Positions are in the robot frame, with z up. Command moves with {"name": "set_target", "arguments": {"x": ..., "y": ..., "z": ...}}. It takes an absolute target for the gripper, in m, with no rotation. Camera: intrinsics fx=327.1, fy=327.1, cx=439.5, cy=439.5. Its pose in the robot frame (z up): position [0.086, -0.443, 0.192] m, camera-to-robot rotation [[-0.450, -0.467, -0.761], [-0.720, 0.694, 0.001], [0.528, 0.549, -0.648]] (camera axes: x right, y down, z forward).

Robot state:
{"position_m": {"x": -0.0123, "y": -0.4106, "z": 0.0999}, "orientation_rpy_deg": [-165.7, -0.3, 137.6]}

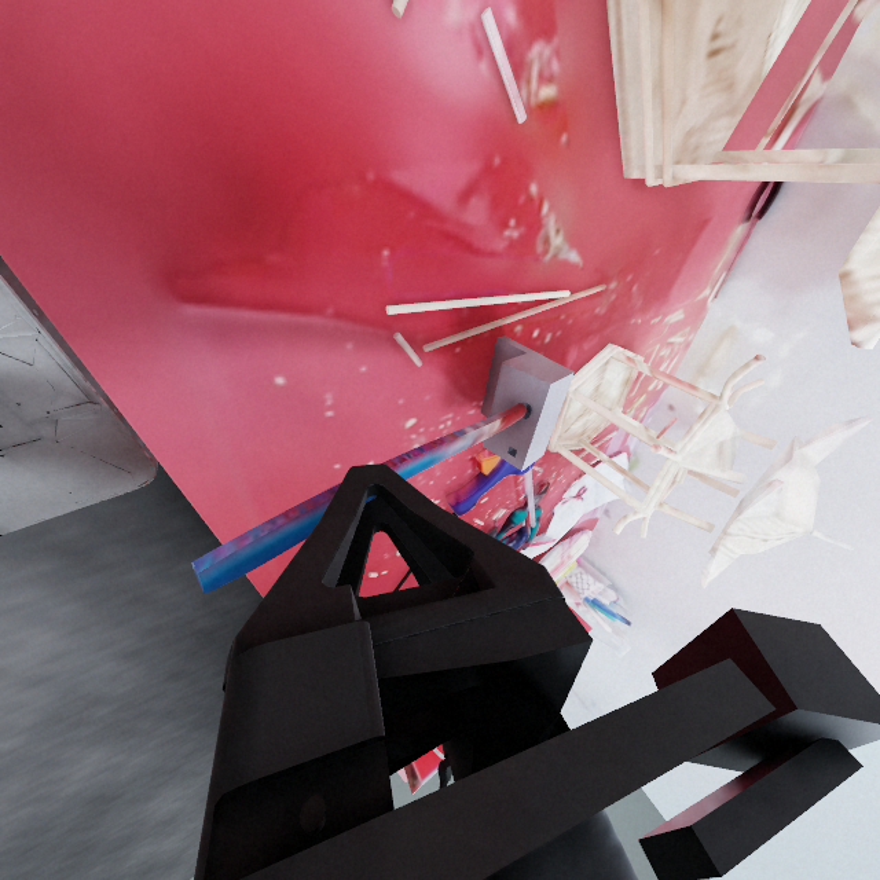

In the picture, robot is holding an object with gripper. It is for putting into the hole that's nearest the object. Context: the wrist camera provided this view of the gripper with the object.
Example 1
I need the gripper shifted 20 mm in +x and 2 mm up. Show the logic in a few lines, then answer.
Now at {"x": -0.0123, "y": -0.4106, "z": 0.0999}
Move by {"x": 0.0200, "y": 0.0000, "z": 0.0020}
x: -0.0123 + 0.0200 = 0.0077
y: -0.4106 + 0.0000 = -0.4106
z: 0.0999 + 0.0020 = 0.1019
=> {"name": "set_target", "arguments": {"x": 0.0077, "y": -0.4106, "z": 0.1019}}

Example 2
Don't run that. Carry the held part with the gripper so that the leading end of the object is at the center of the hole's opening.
{"name": "set_target", "arguments": {"x": -0.0120, "y": -0.4119, "z": 0.1026}}
